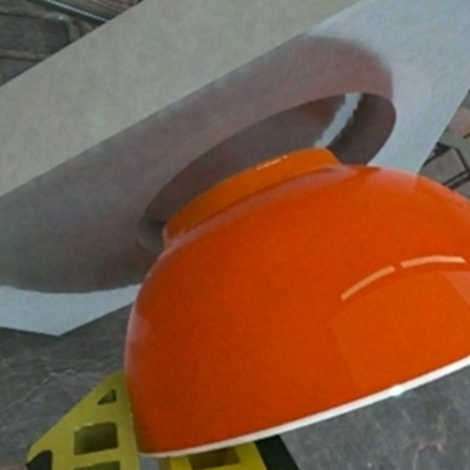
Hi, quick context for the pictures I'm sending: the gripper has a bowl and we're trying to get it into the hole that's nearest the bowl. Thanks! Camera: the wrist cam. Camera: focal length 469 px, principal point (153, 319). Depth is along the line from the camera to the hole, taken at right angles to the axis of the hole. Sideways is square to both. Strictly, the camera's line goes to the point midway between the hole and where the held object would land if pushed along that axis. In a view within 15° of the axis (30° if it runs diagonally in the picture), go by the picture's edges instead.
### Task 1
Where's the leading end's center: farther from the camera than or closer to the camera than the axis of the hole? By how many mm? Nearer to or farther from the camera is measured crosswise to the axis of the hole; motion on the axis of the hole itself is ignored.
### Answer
10.5 mm closer
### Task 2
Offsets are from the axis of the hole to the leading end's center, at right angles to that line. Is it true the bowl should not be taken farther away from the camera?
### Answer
No
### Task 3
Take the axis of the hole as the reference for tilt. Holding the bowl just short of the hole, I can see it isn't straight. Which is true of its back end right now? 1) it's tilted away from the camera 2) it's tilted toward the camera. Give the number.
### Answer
1
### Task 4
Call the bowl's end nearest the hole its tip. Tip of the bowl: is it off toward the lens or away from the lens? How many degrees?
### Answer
Toward the lens, 7°
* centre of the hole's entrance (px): (261, 192)
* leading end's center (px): (243, 197)
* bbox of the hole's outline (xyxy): [137, 93, 396, 255]
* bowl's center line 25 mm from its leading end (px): (276, 272)
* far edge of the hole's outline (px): (274, 226)
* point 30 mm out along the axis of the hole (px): (299, 275)
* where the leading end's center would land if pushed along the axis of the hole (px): (239, 189)
